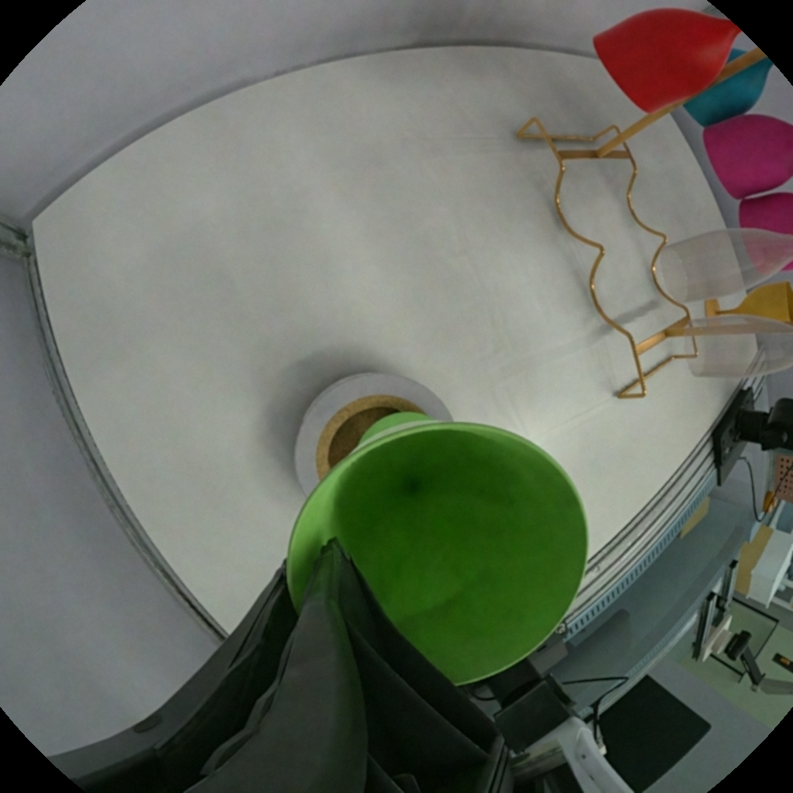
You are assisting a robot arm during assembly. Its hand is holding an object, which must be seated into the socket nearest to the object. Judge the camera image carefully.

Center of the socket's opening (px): (380, 459)
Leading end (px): (407, 465)
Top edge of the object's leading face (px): (407, 412)
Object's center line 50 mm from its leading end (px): (413, 480)
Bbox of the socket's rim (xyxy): [327, 406, 431, 508]
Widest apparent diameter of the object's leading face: 105 px
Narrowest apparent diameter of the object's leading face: 102 px
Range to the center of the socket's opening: 26.5 cm
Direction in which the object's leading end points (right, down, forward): [-0.04, 0.01, 1.00]
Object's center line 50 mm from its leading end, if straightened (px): (429, 486)
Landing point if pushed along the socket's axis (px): (401, 458)
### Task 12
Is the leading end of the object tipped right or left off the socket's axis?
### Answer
Right
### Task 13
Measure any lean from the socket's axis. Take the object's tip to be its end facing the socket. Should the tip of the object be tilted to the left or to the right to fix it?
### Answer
The tip should be tilted to the left.
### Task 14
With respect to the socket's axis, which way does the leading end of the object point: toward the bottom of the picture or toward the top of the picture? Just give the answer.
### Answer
Down
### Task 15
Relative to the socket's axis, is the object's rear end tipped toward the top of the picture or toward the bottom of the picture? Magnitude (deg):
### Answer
Up, 5°
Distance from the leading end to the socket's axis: 16.0 mm
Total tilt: 12°
